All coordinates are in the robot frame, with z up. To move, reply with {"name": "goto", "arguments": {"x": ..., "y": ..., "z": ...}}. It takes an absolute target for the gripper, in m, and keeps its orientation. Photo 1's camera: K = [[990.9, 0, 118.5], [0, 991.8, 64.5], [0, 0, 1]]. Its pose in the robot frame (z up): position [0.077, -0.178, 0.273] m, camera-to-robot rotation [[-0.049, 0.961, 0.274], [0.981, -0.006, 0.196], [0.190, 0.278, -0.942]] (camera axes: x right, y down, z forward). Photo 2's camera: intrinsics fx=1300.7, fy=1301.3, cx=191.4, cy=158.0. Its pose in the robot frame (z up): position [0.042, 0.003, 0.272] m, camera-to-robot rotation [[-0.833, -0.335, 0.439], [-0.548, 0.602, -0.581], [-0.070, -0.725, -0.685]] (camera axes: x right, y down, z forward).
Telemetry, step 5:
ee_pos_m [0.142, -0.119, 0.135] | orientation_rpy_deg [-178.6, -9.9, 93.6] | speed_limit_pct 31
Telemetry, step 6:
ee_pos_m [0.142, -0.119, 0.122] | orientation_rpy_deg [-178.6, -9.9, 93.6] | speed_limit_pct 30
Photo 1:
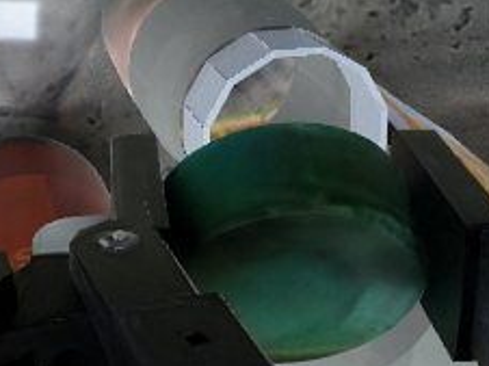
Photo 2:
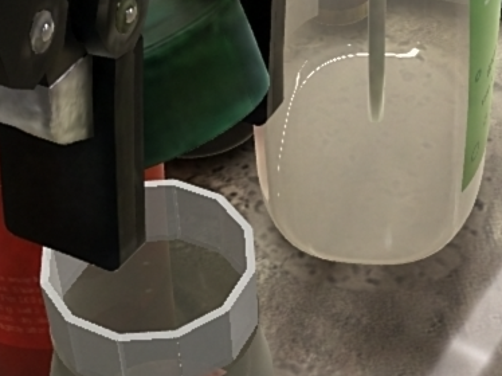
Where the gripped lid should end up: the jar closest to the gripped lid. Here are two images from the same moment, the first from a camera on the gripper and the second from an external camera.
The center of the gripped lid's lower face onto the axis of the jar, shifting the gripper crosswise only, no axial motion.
{"name": "goto", "arguments": {"x": 0.138, "y": -0.109, "z": 0.122}}
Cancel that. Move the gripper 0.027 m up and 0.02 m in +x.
{"name": "goto", "arguments": {"x": 0.162, "y": -0.119, "z": 0.149}}
